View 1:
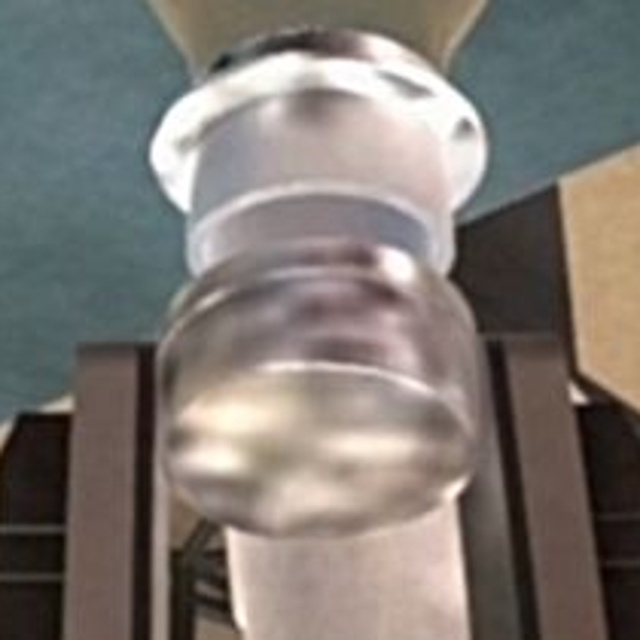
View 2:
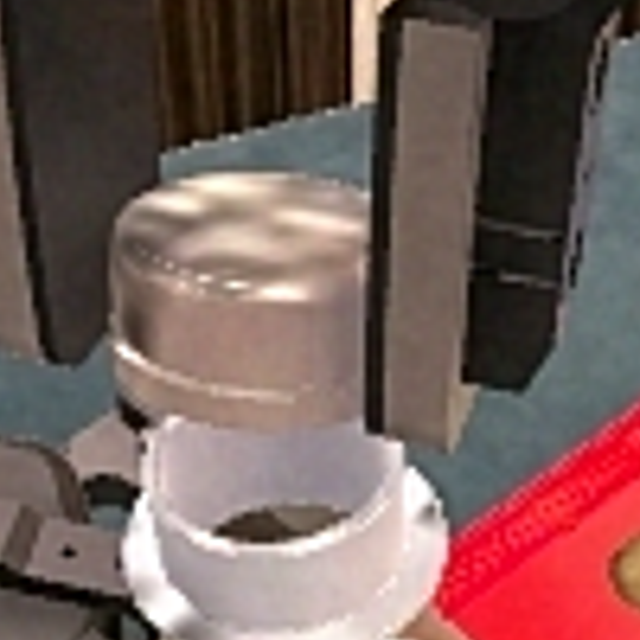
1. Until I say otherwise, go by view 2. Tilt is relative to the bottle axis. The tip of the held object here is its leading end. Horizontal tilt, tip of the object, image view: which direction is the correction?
Right

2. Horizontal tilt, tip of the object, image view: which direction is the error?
Left

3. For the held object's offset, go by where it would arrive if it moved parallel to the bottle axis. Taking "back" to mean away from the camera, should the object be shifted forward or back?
forward

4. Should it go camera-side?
Yes.

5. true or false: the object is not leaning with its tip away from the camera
true
